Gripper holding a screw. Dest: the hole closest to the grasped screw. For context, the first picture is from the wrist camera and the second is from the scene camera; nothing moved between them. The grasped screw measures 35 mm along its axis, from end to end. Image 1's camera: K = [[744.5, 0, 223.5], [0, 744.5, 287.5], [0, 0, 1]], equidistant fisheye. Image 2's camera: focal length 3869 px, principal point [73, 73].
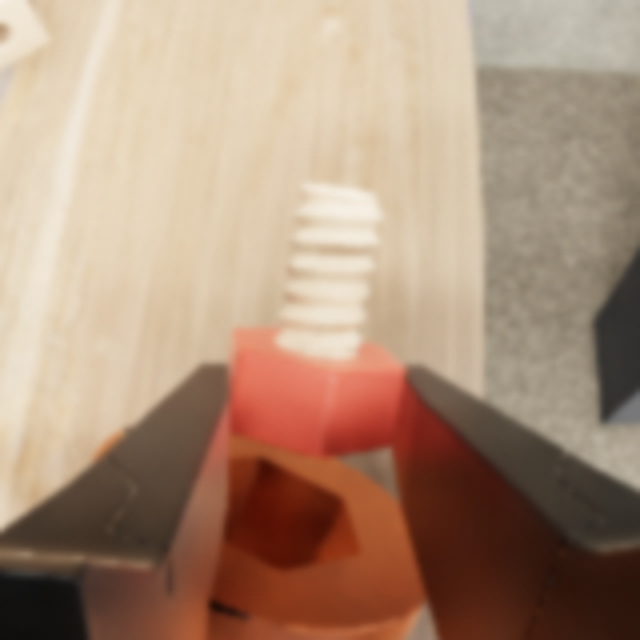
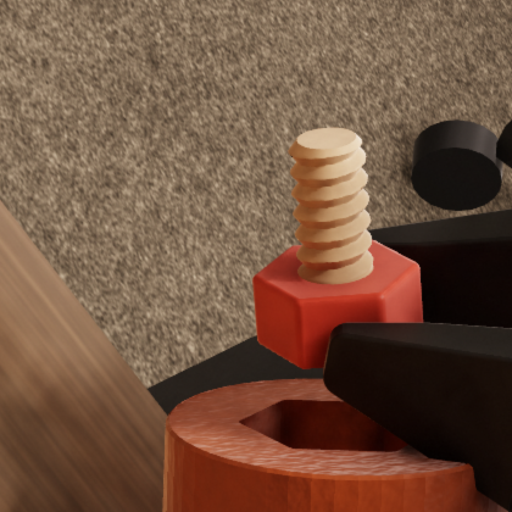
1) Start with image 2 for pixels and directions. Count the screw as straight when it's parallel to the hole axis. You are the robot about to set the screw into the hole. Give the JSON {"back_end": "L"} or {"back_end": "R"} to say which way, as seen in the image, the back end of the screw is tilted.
{"back_end": "L"}

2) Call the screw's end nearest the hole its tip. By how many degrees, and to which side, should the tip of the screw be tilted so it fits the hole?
6° to the left

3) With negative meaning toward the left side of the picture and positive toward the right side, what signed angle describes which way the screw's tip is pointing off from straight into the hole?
+6°

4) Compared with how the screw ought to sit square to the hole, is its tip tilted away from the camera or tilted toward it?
Away from the camera
